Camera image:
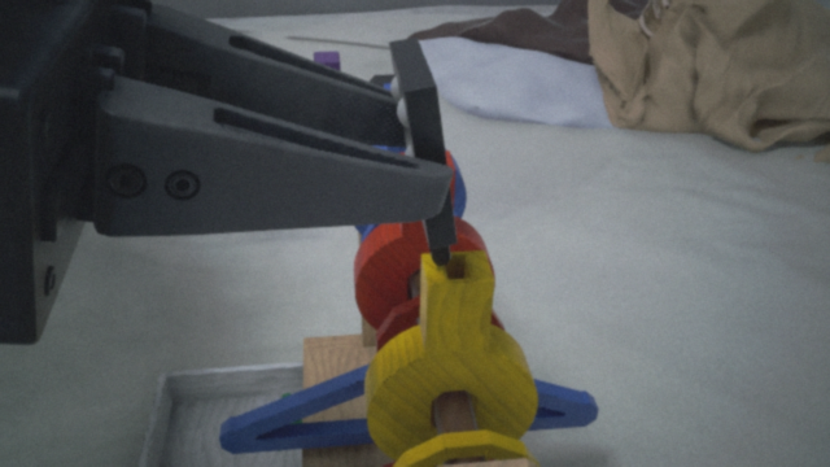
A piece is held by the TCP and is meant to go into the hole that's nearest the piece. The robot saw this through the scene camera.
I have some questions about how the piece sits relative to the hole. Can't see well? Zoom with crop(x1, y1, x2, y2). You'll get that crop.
crop(370, 180, 500, 310)
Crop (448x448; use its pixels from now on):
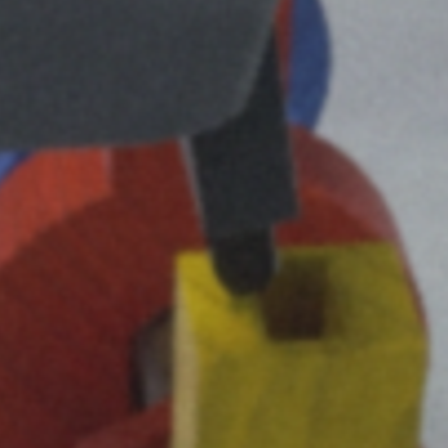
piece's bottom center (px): [243, 273]
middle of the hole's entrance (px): [299, 297]
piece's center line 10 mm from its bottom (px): [228, 170]
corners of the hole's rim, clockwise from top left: [246, 262], [332, 257], [355, 333], [265, 338]
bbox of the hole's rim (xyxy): [246, 257, 355, 338]
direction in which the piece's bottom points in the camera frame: [0.14, 0.81, 0.58]
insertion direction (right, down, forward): [-0.01, 0.83, 0.56]
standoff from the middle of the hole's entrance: 1.2 mm
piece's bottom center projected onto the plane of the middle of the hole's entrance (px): [243, 286]
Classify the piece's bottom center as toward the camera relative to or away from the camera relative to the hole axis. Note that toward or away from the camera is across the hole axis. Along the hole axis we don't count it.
away
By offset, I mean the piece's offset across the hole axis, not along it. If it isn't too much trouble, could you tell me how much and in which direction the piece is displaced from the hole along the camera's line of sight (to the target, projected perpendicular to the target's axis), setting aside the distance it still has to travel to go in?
1.1 mm away from the camera
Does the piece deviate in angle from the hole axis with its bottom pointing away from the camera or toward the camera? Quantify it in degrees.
away, 2°
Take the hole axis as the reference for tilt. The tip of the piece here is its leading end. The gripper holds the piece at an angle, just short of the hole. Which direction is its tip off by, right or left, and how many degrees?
Right, 9 degrees
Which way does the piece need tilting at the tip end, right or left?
Left
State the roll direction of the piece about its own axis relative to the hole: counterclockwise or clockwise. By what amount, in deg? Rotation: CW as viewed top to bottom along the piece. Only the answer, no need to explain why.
counterclockwise, 1°
